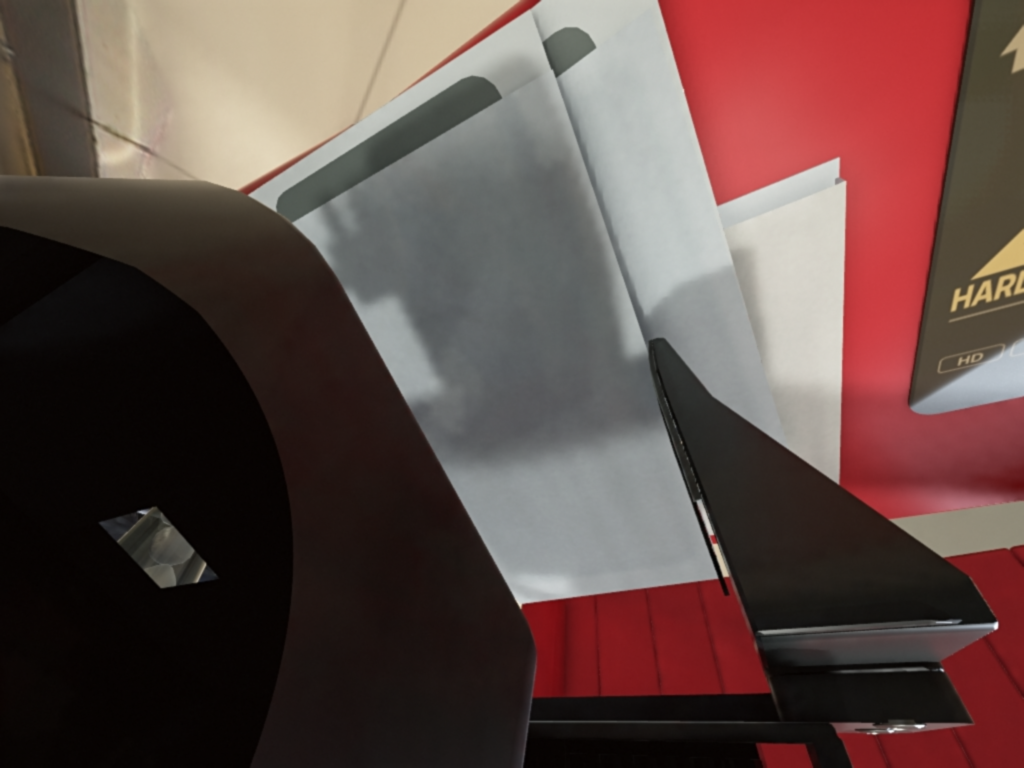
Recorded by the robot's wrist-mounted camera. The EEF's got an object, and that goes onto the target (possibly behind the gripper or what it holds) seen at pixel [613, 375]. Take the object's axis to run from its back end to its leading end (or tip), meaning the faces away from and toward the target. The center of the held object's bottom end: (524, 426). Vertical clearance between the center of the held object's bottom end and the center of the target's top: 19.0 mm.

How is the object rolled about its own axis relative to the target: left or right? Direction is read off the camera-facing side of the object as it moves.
Right

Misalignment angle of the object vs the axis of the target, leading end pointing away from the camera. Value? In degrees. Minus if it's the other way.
9

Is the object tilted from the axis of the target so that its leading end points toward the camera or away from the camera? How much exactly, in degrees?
Away, 9°

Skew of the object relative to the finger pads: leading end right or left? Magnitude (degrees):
Can't tell exactly from this view: somewhere between 11° left and 26° right. A closer look or another angle would help.

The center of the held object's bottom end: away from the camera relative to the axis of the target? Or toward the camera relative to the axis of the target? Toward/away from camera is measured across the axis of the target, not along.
Away

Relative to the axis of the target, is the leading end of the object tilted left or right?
Right

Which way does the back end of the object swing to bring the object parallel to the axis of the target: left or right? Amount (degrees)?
Right, 2°

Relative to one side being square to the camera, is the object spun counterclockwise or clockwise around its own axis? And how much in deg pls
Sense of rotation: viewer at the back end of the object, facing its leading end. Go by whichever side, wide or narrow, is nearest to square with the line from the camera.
Counterclockwise, 32°

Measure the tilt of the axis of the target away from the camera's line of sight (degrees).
41°

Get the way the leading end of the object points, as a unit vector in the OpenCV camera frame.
[0.14, -0.53, 0.84]
